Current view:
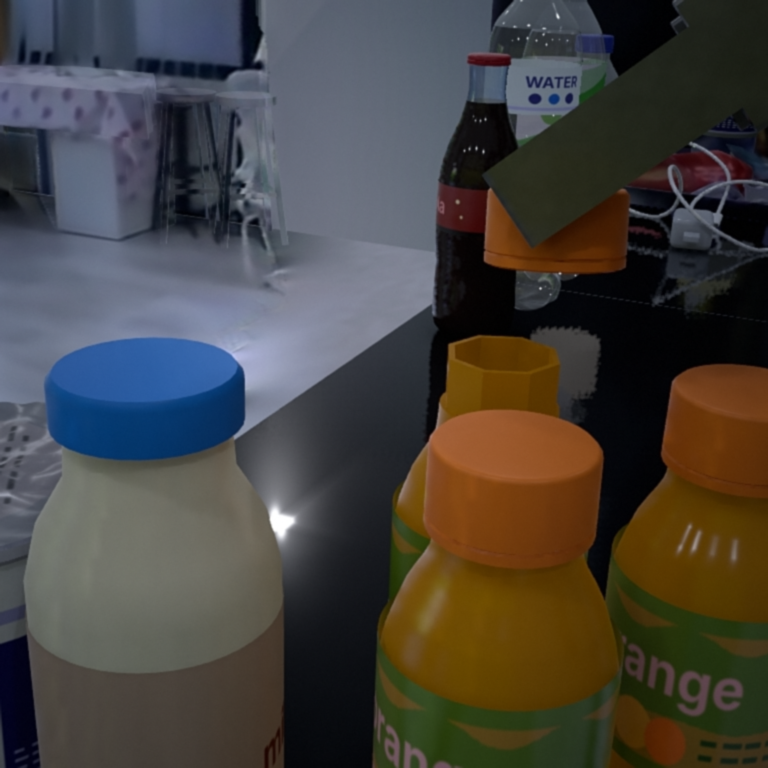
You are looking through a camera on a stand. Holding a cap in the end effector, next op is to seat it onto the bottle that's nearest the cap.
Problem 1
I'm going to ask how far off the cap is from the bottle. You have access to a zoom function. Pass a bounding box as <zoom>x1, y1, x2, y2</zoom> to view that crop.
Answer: <zoom>418, 100, 768, 450</zoom>
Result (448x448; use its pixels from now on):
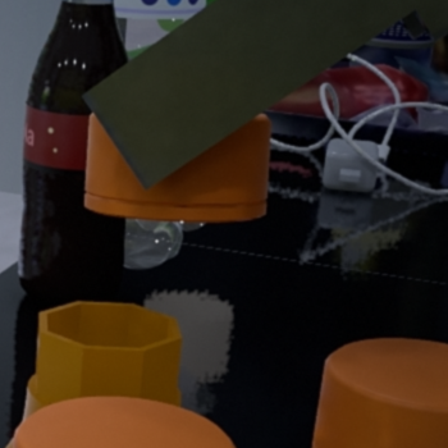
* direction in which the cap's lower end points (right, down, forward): [-0.03, 0.97, 0.23]
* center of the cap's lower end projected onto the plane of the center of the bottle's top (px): [164, 312]
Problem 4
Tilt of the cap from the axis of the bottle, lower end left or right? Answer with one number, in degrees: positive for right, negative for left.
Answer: 2
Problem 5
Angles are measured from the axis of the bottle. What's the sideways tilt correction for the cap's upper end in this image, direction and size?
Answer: Right, 2°
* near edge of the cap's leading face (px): [174, 222]
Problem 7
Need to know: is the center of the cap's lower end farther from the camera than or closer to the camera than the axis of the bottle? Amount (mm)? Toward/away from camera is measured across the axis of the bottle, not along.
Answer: 9.5 mm farther
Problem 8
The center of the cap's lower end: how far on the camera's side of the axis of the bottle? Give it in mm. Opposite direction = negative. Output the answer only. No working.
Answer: -9.5
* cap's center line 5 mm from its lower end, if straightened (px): [176, 184]
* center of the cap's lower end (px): [174, 211]
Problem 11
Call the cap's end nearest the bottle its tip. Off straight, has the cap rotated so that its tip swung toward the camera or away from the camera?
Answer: Toward the camera
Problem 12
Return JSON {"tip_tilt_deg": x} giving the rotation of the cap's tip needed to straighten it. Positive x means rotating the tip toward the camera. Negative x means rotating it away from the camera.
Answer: {"tip_tilt_deg": -8}
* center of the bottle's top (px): [109, 324]
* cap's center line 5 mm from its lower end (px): [175, 183]
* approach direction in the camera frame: [-0.03, 0.93, 0.37]
